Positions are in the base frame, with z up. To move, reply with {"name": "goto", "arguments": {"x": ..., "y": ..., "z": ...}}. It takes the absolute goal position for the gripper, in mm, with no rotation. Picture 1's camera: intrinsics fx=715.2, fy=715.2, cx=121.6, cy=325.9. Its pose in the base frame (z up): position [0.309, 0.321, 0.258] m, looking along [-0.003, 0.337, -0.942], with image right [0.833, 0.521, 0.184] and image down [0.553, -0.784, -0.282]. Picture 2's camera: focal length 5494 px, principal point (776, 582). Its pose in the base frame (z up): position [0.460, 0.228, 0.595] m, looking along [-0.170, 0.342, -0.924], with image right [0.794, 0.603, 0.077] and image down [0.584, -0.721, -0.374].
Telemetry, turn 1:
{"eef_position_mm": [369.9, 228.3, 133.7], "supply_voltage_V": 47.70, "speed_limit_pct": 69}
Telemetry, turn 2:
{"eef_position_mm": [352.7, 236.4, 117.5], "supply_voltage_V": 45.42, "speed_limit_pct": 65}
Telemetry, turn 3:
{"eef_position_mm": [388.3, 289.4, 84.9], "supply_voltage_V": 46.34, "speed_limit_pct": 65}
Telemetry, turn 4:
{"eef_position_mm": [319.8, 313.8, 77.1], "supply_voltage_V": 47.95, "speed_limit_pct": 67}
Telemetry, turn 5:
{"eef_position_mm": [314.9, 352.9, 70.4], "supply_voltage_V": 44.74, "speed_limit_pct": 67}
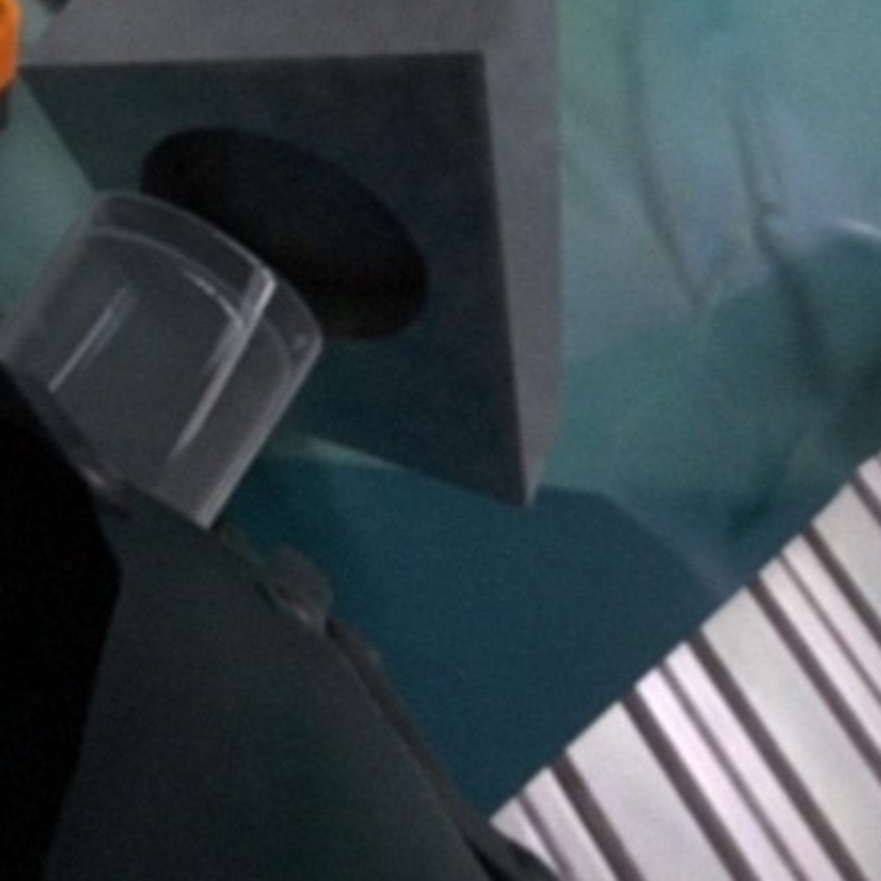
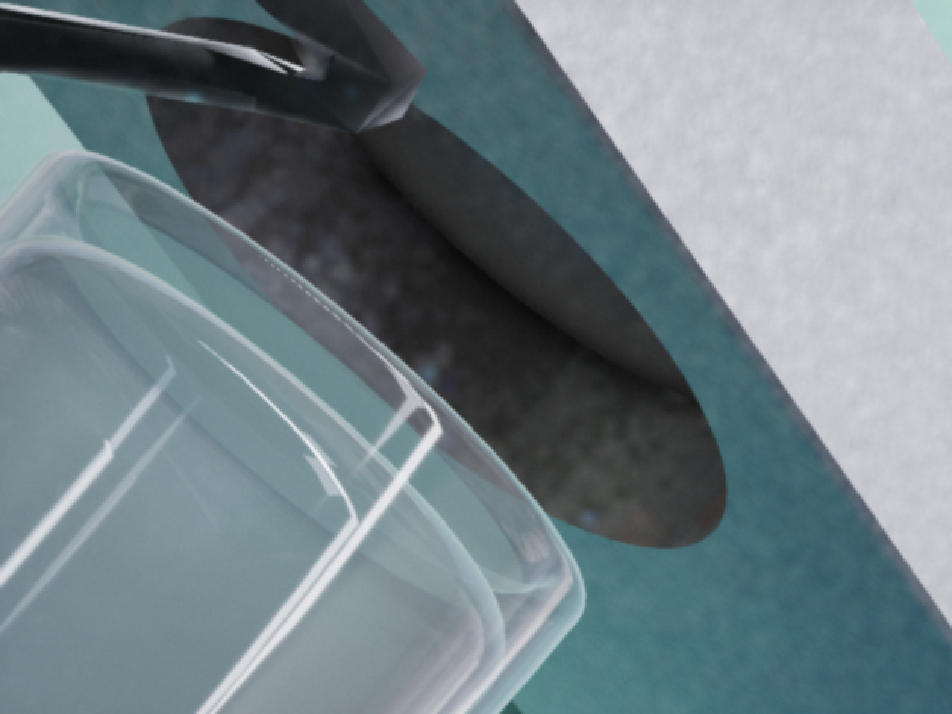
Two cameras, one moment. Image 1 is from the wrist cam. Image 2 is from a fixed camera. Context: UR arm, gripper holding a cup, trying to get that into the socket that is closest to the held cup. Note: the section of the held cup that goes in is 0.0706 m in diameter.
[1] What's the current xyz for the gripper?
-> [314.9, 352.9, 70.4]
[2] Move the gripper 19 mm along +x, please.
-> {"name": "goto", "arguments": {"x": 333.9, "y": 352.9, "z": 70.4}}
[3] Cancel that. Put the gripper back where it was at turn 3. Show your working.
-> Now at [314.9, 352.9, 70.4]
Move by [73.4, -63.5, 14.5]
x: 314.9 + 73.4 = 388.3
y: 352.9 - 63.5 = 289.4
z: 70.4 + 14.5 = 84.9
Final answer: {"name": "goto", "arguments": {"x": 388.3, "y": 289.4, "z": 84.9}}
